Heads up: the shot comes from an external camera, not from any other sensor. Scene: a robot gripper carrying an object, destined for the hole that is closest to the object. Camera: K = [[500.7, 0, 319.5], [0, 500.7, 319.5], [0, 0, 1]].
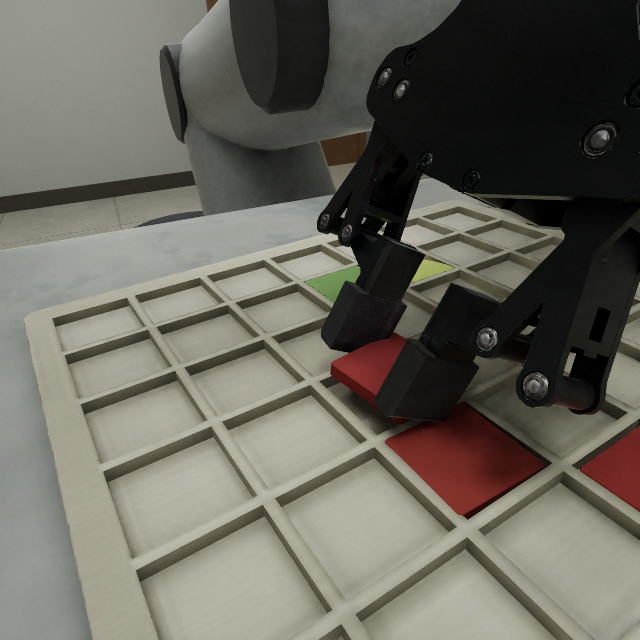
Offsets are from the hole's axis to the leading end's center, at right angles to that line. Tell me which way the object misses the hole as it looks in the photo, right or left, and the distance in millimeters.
Right, 2.7 millimeters
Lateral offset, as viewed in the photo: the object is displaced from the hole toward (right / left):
Right
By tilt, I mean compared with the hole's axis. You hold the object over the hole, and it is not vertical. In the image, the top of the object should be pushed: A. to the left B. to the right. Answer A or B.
A
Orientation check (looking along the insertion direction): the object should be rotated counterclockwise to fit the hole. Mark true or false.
False
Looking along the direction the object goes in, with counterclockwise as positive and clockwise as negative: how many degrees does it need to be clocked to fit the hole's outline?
-9°
